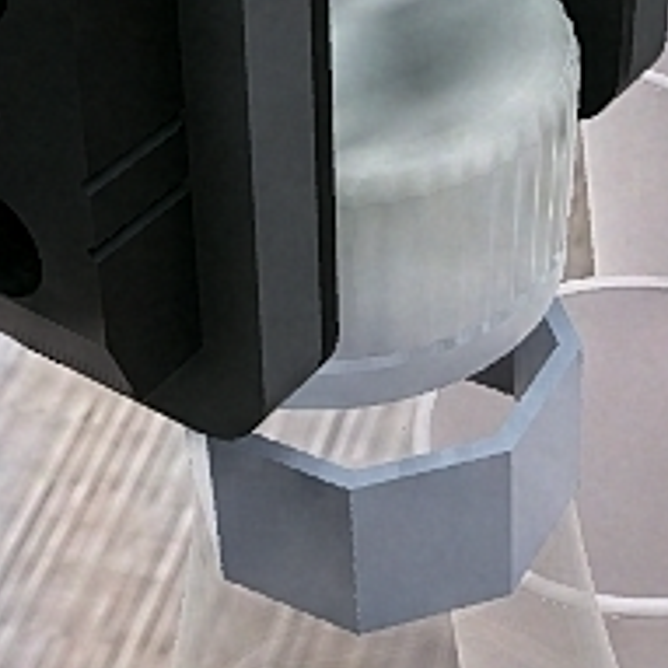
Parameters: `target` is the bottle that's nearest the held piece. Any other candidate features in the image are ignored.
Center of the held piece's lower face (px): [322, 246]
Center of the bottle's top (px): [375, 334]
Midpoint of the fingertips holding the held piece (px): [340, 105]
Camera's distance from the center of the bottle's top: 13.9 cm
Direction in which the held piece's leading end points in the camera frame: [-0.04, 0.84, 0.55]
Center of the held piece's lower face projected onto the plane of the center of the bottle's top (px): [326, 289]

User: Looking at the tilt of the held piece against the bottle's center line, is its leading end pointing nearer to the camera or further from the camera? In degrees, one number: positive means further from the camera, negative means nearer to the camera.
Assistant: -3

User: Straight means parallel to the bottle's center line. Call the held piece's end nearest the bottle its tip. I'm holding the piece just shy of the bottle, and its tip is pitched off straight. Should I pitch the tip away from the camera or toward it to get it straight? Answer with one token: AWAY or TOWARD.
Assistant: AWAY

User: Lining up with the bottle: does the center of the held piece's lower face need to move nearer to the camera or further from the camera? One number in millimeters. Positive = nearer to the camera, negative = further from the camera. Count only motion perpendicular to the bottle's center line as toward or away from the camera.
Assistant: 4.6

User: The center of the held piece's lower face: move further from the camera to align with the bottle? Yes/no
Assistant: No

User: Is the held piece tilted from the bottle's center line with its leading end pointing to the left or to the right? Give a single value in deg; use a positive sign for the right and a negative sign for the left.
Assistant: -3

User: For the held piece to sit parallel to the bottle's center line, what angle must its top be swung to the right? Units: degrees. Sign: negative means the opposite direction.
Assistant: -3

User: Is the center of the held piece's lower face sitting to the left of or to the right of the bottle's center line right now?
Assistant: Left

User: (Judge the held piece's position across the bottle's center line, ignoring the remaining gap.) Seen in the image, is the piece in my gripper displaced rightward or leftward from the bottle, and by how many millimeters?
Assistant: Leftward, 3.0 mm
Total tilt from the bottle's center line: 4°
